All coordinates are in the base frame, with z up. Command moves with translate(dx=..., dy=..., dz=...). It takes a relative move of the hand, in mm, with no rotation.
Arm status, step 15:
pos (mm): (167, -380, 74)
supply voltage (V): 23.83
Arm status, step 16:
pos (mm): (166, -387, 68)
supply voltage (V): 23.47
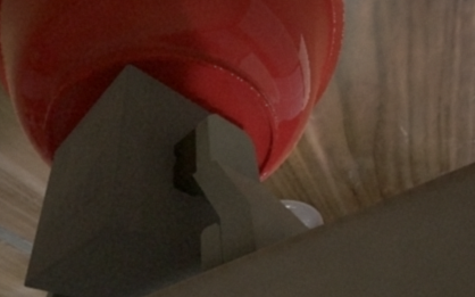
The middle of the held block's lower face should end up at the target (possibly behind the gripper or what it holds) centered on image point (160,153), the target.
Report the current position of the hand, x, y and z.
(166, -387, 68)

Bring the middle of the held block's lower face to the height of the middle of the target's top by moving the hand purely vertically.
translate(dx=0, dy=0, dz=-3)
